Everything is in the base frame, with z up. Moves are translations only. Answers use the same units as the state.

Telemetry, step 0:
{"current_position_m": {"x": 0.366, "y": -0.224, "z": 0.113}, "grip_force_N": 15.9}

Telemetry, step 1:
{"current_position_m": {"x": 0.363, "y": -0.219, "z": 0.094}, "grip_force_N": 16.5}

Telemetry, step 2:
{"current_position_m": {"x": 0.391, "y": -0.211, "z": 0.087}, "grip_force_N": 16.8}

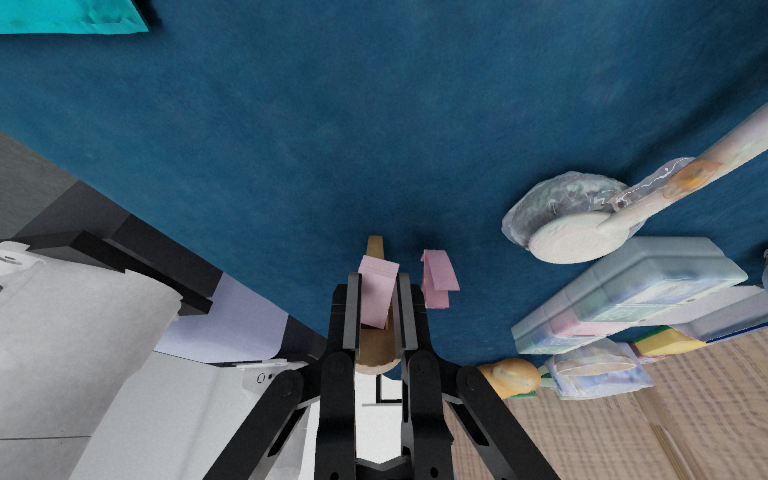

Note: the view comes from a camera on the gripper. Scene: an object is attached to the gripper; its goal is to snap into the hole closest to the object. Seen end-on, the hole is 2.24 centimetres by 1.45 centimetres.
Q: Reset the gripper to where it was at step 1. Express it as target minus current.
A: {"x": -0.028, "y": -0.008, "z": 0.007}
